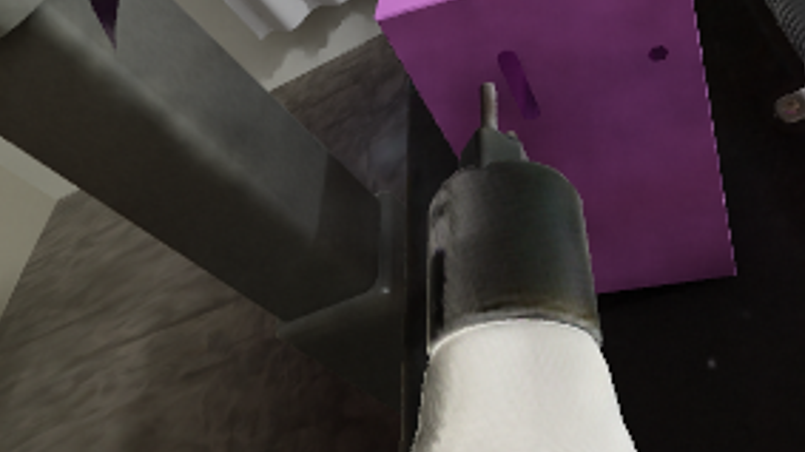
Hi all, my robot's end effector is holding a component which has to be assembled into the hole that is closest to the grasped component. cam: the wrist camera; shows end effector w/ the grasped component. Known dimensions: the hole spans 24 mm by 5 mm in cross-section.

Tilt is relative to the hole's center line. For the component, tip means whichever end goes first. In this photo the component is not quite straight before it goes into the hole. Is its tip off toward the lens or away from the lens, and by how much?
Toward the lens, 2°
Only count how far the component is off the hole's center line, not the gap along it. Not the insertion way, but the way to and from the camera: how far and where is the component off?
5.3 mm too far from the camera
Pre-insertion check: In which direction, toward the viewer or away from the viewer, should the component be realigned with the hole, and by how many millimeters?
Toward the viewer, 5.3 mm
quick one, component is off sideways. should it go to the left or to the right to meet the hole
to the right
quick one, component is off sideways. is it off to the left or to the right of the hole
to the left
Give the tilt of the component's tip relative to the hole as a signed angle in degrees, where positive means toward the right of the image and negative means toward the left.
-5°
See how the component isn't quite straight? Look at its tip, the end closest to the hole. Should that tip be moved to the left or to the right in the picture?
Right
